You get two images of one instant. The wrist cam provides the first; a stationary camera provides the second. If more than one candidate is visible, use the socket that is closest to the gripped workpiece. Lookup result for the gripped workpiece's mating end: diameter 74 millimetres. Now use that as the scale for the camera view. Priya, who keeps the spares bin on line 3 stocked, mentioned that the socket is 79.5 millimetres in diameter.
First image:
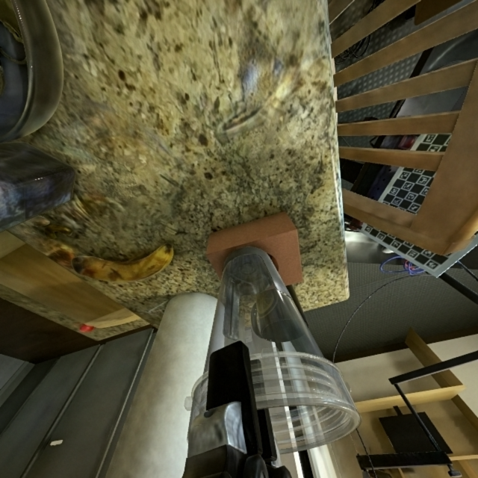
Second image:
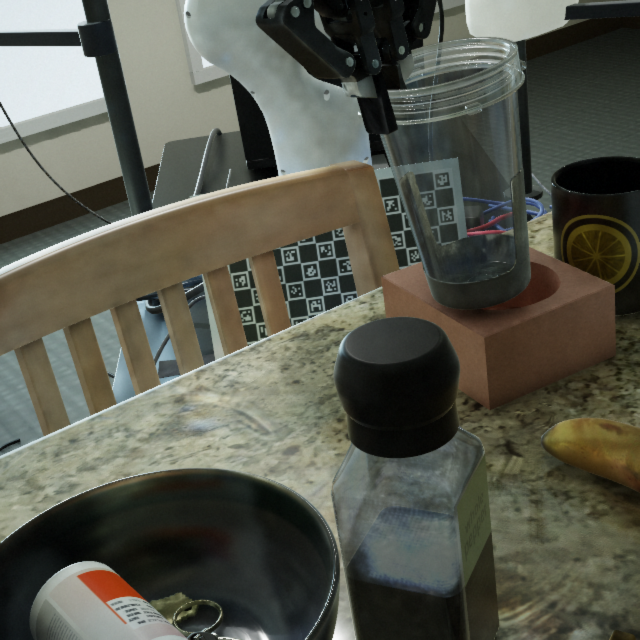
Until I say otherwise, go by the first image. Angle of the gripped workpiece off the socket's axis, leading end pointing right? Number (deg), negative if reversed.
-1
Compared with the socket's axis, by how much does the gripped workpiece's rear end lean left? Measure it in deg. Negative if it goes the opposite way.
-1
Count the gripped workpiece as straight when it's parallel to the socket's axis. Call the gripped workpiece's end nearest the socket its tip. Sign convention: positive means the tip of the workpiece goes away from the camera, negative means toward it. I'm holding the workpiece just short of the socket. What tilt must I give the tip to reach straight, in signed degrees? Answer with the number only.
-6
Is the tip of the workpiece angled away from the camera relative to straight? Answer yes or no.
yes
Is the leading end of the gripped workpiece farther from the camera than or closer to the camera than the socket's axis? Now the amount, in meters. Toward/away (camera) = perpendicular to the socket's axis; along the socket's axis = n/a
0.0190 m closer
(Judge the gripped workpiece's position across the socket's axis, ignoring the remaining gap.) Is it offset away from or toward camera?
Toward
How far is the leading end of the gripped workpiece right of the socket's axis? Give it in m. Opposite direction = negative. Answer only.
-0.0069
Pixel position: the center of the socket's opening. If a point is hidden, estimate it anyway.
(252, 271)
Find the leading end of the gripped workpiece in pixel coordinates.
(247, 266)
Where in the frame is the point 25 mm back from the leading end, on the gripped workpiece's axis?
(249, 277)
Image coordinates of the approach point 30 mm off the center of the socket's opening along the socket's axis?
(255, 287)
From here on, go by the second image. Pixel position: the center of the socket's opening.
(501, 283)
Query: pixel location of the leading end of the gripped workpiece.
(481, 286)
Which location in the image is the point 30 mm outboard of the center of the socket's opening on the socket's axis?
(499, 244)
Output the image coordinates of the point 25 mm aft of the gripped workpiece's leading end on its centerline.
(474, 254)
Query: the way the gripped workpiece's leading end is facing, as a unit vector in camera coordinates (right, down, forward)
[0.24, 0.86, 0.45]
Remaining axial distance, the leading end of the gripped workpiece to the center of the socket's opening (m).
0.0062 m
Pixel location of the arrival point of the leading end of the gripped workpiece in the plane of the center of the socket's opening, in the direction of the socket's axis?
(481, 294)
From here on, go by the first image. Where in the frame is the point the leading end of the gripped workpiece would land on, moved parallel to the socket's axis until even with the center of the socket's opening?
(247, 263)
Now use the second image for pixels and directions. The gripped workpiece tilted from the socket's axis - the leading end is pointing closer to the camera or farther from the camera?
farther
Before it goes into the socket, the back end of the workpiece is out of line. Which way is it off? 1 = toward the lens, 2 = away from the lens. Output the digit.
1
